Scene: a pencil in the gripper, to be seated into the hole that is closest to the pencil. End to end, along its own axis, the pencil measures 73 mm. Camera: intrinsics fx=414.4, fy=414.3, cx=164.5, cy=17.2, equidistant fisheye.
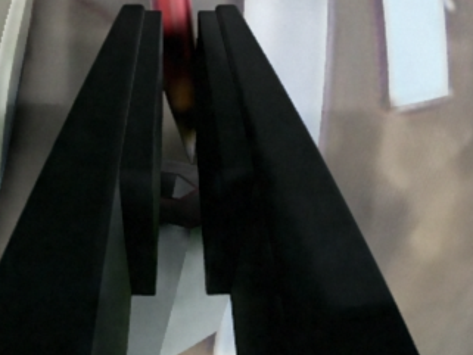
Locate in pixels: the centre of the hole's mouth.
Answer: (160, 183)
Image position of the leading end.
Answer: (191, 162)
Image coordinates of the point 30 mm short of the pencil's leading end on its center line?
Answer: (171, 8)
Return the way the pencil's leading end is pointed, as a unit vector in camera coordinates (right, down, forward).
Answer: [0.13, 0.99, 0.04]
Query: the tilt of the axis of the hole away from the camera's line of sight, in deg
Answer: 69 degrees
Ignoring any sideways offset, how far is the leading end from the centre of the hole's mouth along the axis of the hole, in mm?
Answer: 2 mm
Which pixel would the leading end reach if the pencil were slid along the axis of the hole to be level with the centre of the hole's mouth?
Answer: (189, 170)
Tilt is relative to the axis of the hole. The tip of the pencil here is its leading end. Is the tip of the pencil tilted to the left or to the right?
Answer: The tip is tilted to the right.
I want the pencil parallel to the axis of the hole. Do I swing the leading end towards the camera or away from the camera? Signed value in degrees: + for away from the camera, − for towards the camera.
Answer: -6
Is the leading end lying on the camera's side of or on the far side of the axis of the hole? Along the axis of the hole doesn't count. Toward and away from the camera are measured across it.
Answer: far side
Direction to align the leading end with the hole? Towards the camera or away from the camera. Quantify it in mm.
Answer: towards, 10 mm
